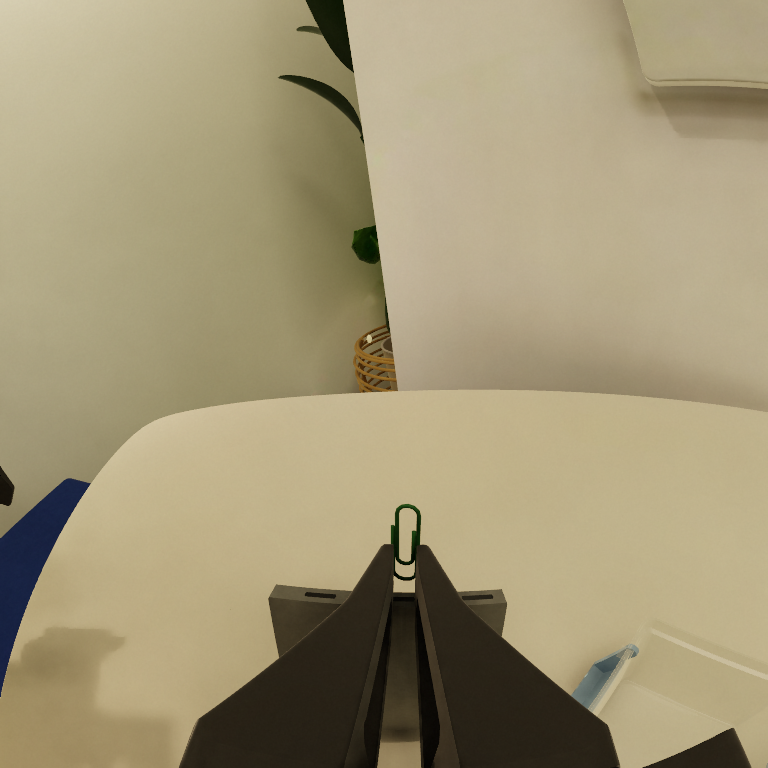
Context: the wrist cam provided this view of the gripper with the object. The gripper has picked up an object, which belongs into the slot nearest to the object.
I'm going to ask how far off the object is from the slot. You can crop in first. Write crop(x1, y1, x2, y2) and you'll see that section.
crop(330, 470, 480, 620)
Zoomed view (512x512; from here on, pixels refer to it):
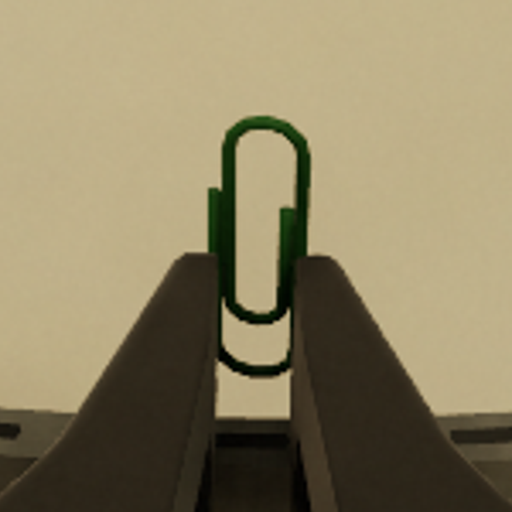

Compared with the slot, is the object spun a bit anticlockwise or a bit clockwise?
clockwise

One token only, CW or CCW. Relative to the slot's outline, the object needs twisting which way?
CCW

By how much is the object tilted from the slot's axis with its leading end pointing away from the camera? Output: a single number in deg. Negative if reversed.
15

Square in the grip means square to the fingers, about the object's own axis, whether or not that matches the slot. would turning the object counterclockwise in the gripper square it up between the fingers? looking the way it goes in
yes

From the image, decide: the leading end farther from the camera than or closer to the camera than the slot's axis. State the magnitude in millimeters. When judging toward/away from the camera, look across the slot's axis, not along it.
7 mm farther

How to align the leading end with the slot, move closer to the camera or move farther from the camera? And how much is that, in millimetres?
7 mm closer

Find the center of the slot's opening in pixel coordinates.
(234,440)

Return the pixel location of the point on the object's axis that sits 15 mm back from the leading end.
(257,254)

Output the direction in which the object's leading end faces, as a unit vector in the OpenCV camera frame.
[0.02, 0.94, 0.33]

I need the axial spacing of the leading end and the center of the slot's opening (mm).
2

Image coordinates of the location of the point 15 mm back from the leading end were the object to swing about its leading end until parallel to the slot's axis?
(256,227)

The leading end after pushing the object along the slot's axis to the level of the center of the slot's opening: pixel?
(254,398)
